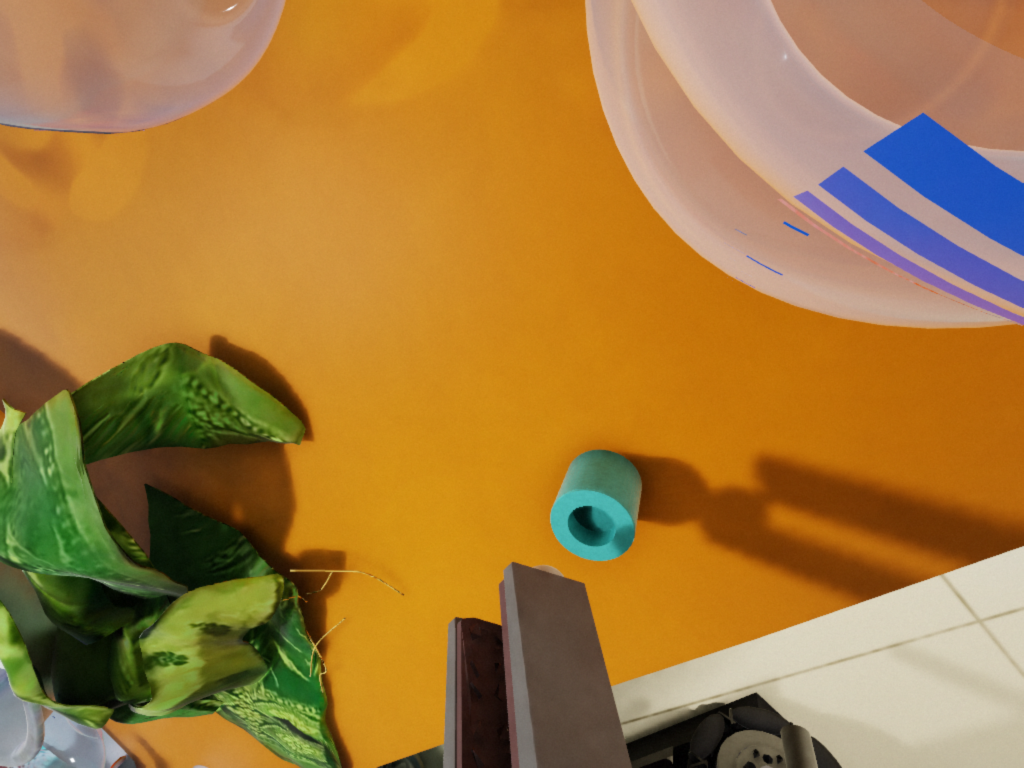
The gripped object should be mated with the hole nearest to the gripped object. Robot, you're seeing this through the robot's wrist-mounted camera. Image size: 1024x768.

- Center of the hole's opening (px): [591, 526]
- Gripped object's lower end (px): [547, 580]
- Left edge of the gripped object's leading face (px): [526, 571]
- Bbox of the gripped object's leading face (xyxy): [525, 561, 570, 599]
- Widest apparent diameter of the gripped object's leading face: 47 px
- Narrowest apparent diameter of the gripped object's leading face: 34 px
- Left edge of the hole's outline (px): [568, 518]
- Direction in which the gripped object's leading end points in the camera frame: [0.32, -0.35, 0.88]
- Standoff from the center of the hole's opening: 21.5 mm
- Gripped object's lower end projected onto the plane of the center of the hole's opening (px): [565, 529]
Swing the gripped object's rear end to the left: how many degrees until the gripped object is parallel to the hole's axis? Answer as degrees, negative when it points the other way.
-1
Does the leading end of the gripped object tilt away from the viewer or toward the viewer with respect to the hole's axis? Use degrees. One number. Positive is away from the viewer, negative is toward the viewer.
+1
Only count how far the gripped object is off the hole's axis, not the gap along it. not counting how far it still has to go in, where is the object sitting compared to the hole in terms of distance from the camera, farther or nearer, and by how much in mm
farther, 4.3 mm
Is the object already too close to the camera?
No
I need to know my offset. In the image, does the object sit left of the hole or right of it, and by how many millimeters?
Left of it, 6.8 mm
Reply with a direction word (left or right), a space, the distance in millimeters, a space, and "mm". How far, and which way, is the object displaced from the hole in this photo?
left 6.8 mm
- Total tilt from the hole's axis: 1 degree
